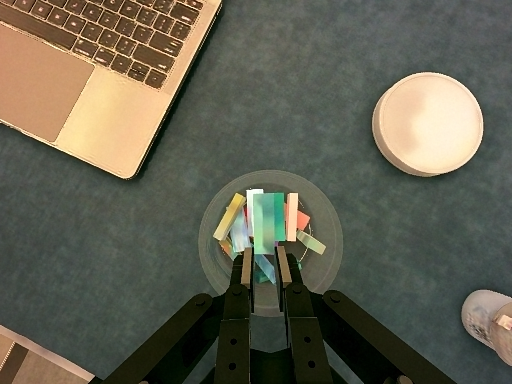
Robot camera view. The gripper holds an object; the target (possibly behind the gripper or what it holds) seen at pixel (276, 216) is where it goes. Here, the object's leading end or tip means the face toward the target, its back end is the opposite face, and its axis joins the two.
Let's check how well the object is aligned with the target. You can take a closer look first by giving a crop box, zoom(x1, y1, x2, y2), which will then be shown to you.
zoom(190, 170, 300, 280)
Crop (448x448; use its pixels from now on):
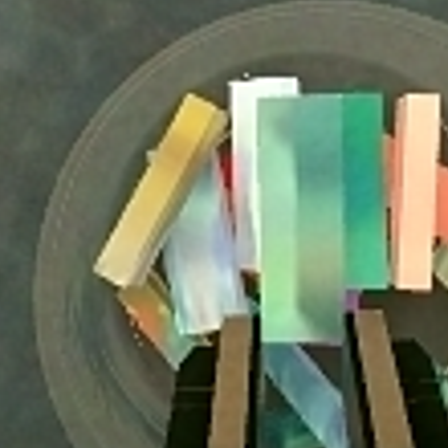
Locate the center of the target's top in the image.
(352, 190)
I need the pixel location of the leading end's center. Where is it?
(299, 214)
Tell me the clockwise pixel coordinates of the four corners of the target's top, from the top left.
(314, 93), (383, 91), (390, 289), (320, 291)
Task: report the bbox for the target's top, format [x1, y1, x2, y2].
[314, 91, 390, 291]
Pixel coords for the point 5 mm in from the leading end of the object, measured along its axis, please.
(301, 217)
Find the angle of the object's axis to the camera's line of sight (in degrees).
6.8°
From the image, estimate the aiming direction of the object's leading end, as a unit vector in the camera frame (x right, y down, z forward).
[-0.03, 0.03, 1.00]
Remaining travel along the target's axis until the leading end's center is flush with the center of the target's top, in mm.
Unclear when looking along the axis: about 25 to 46 mm. A look from the side would help.
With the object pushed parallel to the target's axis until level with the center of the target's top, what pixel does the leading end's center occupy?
(294, 207)
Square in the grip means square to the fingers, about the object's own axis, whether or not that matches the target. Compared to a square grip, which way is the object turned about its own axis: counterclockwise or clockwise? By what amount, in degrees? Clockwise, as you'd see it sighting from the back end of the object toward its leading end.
Clockwise, 0.9°
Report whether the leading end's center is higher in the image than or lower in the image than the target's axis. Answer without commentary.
Lower
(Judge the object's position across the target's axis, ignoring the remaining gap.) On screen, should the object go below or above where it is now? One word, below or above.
above
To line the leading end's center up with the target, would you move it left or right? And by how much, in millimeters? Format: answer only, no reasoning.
Right, 12 mm
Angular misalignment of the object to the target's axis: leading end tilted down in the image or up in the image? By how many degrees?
Unclear from this view: probably between 27.0° up and 1.0° down. I'd look again from closer, or from another side.
